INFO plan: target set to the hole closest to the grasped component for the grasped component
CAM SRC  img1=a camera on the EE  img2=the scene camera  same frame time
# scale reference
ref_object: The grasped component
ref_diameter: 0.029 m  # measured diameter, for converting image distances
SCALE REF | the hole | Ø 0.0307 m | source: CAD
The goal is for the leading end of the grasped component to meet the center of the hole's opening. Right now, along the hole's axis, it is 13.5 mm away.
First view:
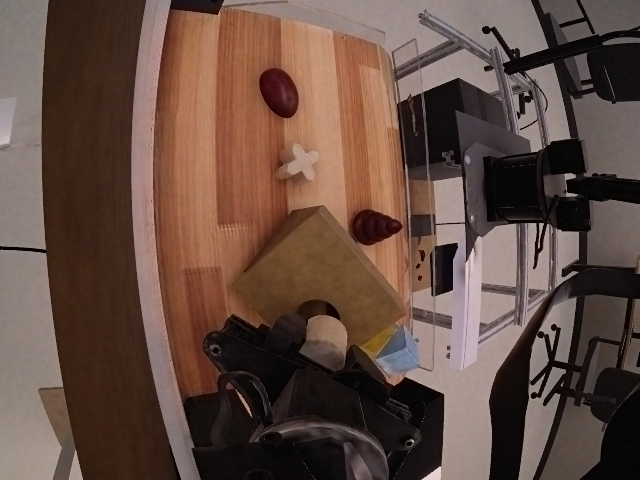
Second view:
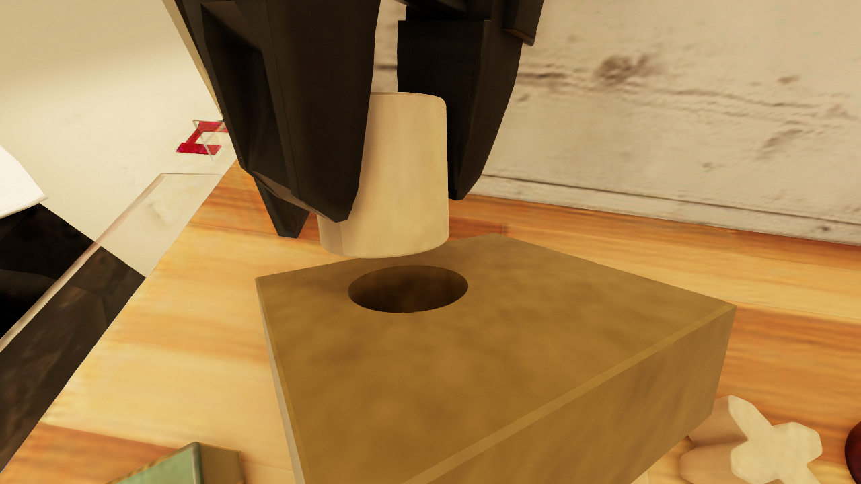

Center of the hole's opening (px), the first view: (317, 320)
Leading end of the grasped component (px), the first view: (324, 335)
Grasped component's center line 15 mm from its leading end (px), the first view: (321, 347)
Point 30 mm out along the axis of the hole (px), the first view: (310, 343)
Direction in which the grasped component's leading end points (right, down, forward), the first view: [0.12, -0.21, 0.97]
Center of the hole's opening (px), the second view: (408, 284)
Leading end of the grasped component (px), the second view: (386, 240)
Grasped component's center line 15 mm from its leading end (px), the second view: (381, 174)
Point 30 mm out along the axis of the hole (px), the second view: (403, 166)
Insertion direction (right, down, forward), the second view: [0.03, 0.96, 0.27]
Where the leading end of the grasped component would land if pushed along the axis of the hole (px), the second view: (389, 294)
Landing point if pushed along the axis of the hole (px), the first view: (326, 325)

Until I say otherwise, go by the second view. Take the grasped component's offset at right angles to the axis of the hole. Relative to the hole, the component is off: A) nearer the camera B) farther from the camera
A

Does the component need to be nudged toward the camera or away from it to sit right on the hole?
Away from it

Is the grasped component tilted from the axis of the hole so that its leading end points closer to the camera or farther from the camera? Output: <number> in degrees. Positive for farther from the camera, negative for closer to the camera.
0

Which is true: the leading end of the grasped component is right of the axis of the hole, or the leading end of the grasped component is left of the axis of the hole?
Left
